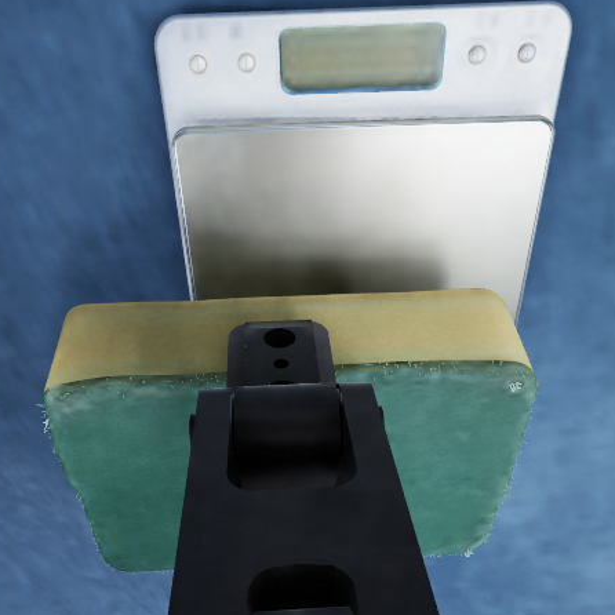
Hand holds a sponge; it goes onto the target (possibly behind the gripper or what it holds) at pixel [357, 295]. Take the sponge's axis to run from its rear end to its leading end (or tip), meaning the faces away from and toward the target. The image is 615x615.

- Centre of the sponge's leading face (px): (292, 401)
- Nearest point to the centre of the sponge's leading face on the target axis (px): (365, 345)
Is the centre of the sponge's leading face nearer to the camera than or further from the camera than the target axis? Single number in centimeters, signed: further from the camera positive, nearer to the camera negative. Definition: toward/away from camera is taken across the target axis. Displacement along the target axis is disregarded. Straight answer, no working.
1.7
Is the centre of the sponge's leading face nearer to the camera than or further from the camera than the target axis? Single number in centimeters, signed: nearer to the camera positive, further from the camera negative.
-1.7
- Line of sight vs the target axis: 27 deg
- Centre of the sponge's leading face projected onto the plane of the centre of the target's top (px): (293, 347)
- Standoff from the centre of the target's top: 2.9 cm
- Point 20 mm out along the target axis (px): (363, 328)
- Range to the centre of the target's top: 18.5 cm
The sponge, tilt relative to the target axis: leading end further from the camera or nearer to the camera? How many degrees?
Nearer, 6 deg
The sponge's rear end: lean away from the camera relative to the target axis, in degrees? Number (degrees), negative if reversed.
6
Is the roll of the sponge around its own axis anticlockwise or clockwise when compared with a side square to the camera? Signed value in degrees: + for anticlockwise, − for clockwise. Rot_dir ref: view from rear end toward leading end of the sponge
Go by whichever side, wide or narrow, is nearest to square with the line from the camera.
-3
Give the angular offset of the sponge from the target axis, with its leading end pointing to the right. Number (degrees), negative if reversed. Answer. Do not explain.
-3
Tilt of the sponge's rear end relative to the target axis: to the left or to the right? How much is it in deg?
Right, 3 deg
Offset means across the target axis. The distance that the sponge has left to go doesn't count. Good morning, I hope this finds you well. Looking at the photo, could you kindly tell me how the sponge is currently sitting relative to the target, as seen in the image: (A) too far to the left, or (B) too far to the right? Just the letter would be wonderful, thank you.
A
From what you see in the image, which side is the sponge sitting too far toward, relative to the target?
The left
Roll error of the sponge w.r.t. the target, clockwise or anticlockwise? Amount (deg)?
Clockwise, 1 deg
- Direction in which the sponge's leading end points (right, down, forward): [-0.05, -0.64, 0.77]
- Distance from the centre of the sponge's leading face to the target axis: 2.7 cm
